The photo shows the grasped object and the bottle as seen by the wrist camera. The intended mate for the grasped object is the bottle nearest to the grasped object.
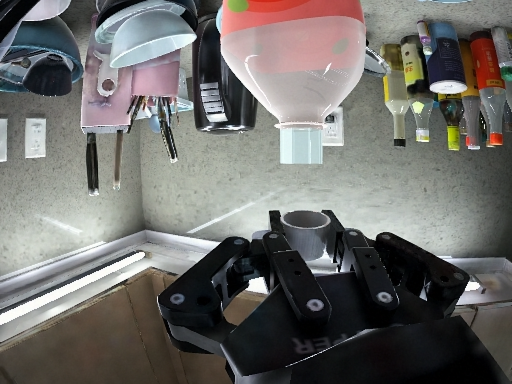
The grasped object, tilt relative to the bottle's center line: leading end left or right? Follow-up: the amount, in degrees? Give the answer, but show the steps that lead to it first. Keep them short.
Leading end at (305, 218)
20 mm back along its center line: (303, 245)
If it were straight, that would be at (304, 247)
The difference has a component of 1.0 px left
At about 1.52 px/mm, that's 1.0 / 1.52 = 0.7 mm
Its rear end leans asin(0.7 / 20) = 2° that way, so its leading end points right
Final answer: right, 2°

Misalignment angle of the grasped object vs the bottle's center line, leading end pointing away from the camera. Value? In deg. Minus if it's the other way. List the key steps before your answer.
Leading end at (305, 218)
20 mm back along its center line: (303, 245)
If it were straight, that would be at (304, 247)
The difference has a component of 1.6 px away from the camera
At about 0.54 px/mm, that's 1.6 / 0.54 = 3.0 mm
Its rear end leans asin(3.0 / 20) = 9° that way, so its leading end points toward the camera
Final answer: -9

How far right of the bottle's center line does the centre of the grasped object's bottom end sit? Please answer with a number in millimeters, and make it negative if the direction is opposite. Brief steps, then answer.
Leading end at (305, 218), bottle at (301, 163)
Gap along the axis ≈ 34.2 mm
Pushed straight on, it lands at (306, 163)
Its miss has a component of 5.4 px right
Scale that way ≈ 1.63 px/mm
Offset = 5.4 / 1.63 = 3.3 mm
Final answer: +3.3
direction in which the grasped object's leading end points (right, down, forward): [-0.01, -0.96, -0.29]
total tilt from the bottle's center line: 9°
